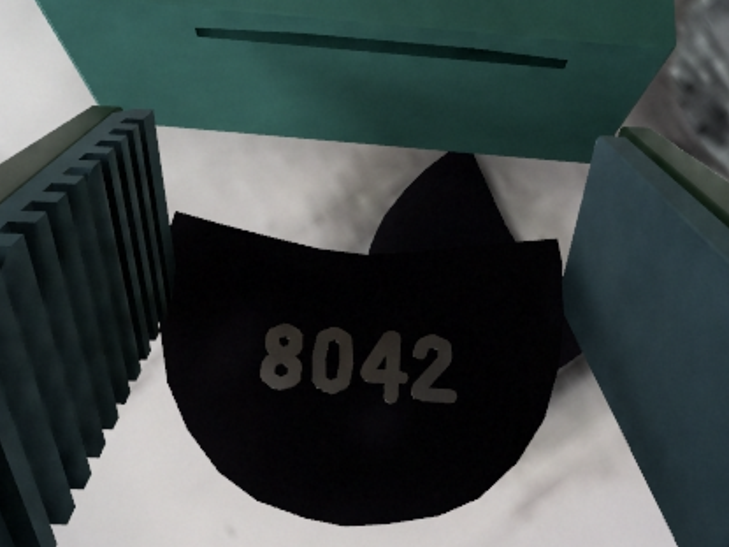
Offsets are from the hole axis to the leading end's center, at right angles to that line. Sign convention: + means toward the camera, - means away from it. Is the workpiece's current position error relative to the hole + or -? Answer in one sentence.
The error is -.
